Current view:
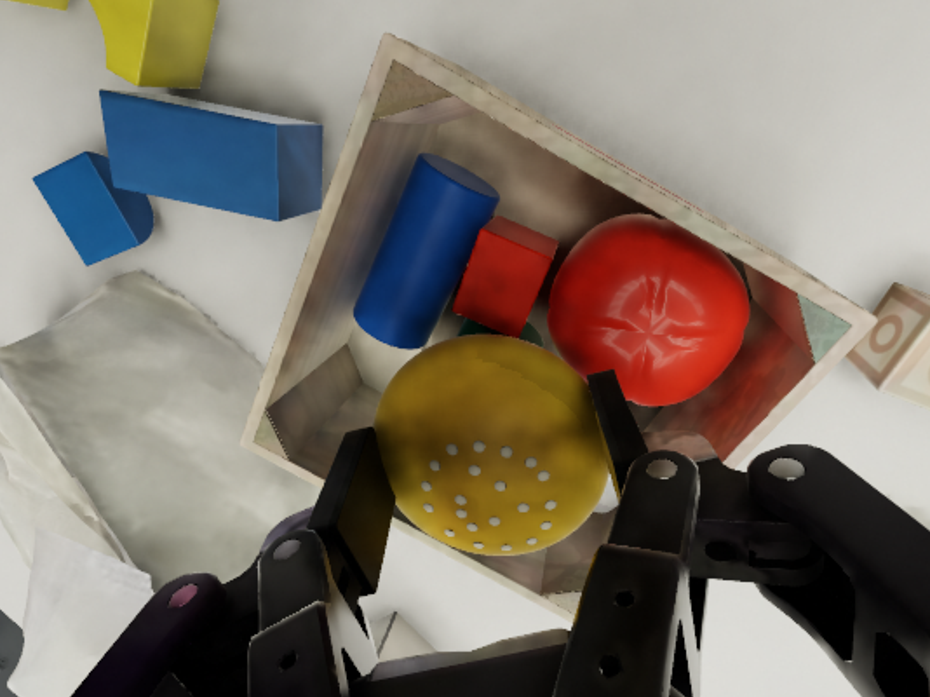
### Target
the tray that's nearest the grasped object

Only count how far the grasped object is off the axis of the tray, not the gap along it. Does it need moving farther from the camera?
No.
